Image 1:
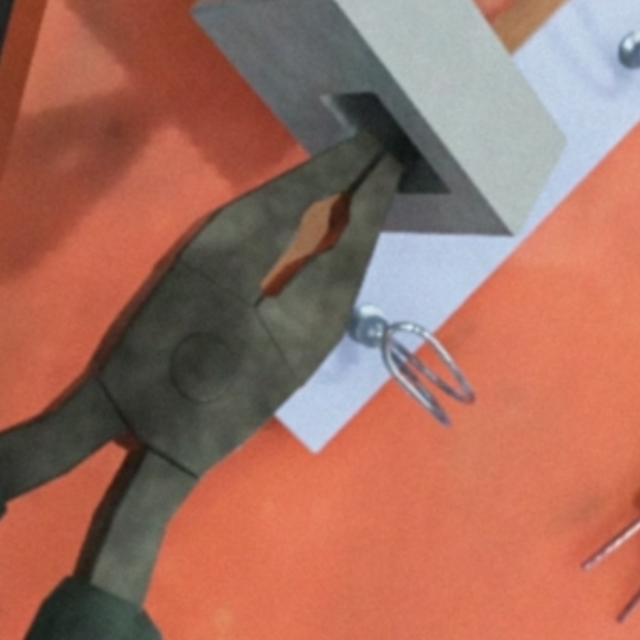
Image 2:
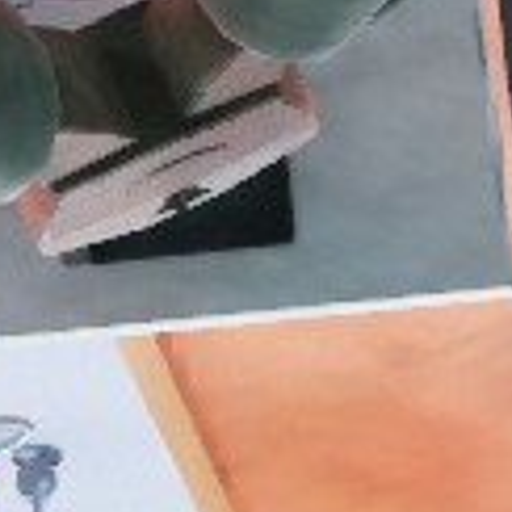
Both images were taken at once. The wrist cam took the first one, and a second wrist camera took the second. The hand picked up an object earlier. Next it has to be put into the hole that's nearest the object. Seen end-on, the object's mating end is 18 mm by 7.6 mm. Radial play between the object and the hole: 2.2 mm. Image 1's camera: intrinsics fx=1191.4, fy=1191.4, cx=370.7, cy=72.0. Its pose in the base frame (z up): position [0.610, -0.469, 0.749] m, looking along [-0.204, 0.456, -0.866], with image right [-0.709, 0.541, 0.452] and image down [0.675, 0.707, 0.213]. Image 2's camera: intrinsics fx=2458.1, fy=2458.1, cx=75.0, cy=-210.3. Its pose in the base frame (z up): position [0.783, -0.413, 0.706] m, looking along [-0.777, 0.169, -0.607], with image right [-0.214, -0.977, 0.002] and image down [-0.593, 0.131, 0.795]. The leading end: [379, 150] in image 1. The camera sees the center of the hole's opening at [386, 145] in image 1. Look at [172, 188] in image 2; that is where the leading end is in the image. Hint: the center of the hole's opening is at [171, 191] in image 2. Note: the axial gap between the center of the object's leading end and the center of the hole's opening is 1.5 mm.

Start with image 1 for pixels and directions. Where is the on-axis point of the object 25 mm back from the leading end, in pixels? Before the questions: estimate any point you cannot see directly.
[277, 267]
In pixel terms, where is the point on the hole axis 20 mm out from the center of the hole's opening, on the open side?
[320, 248]
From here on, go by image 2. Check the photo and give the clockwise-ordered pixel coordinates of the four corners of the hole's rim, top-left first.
[49, 140], [282, 114], [297, 243], [60, 268]
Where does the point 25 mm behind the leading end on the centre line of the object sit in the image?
[160, 145]
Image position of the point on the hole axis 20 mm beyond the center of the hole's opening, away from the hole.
[134, 174]
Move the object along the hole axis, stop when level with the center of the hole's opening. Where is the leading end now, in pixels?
[175, 189]
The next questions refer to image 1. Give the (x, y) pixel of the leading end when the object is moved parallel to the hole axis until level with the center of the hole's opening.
[384, 143]
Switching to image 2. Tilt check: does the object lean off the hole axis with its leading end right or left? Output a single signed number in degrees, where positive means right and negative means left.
-7
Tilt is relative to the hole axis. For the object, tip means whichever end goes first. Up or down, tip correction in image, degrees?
Up 4°
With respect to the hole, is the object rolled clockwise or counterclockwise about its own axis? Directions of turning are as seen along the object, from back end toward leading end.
Counterclockwise
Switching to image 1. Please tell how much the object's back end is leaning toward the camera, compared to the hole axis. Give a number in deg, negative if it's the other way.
1
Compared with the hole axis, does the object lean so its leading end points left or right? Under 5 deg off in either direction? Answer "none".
Right
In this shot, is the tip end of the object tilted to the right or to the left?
It's tilted to the right.
